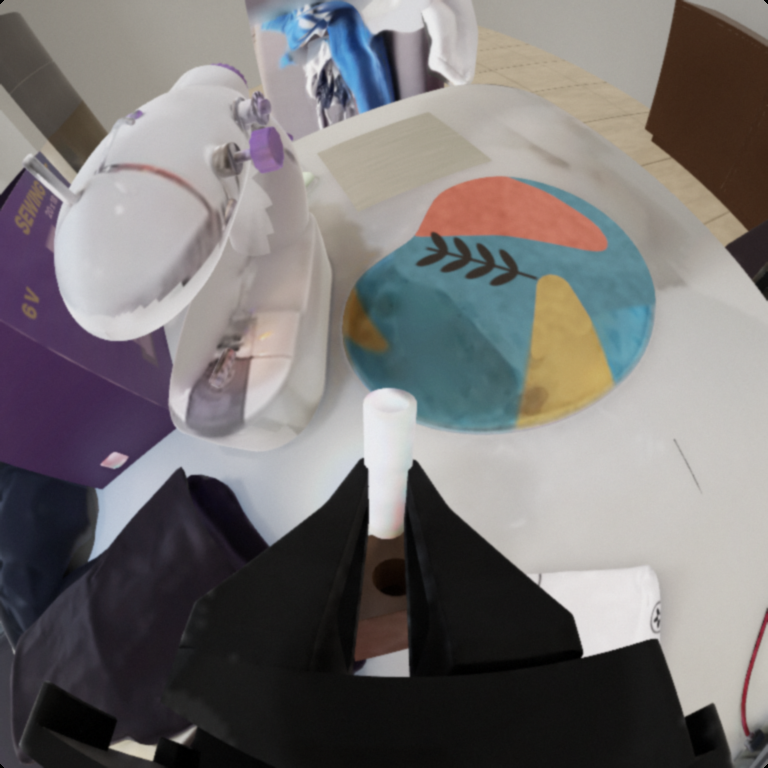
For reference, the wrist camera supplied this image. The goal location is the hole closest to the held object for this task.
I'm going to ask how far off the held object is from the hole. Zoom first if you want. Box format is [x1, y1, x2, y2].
[210, 370, 490, 650]
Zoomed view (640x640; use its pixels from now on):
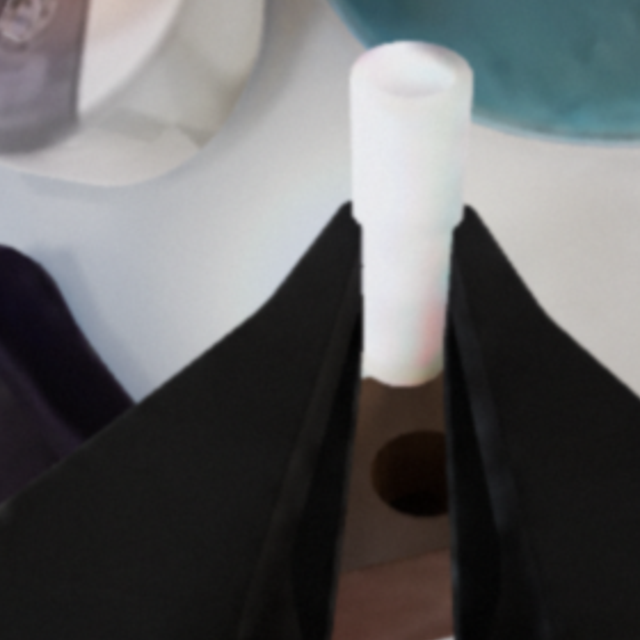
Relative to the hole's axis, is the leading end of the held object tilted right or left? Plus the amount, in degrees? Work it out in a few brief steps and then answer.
Leading end at (403, 351)
50 mm back along its center line: (412, 71)
If it were straight, that would be at (400, 52)
The difference has a component of 11.7 px right
At about 8.65 px/mm, that's 11.7 / 8.65 = 1.4 mm
Its tail end leans asin(1.4 / 50) = 2° that way, so its leading end points left
=> left, 2°
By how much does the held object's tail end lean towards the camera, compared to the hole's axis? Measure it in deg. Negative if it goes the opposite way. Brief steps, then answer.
Leading end at (403, 351)
50 mm back along its center line: (412, 71)
If it were straight, that would be at (400, 52)
The difference has a component of 17.2 px towards the camera
At about 3.92 px/mm, that's 17.2 / 3.92 = 4.4 mm
Its tail end leans asin(4.4 / 50) = 5° that way, so its leading end points away from the camera
=> 5
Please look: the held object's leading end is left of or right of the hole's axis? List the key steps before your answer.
Leading end at (403, 351), hole at (425, 472)
Gap along the axis ≈ 31.3 mm
Pushed straight in, it lands at (404, 470)
Its miss has a component of 21.1 px left
Scale that way ≈ 5.76 px/mm
Offset = 21.1 / 5.76 = 3.7 mm
=> left
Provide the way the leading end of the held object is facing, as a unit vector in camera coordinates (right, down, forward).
[-0.02, 0.87, 0.50]
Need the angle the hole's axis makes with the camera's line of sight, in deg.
35°
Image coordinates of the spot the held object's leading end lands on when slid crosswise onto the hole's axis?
(427, 353)
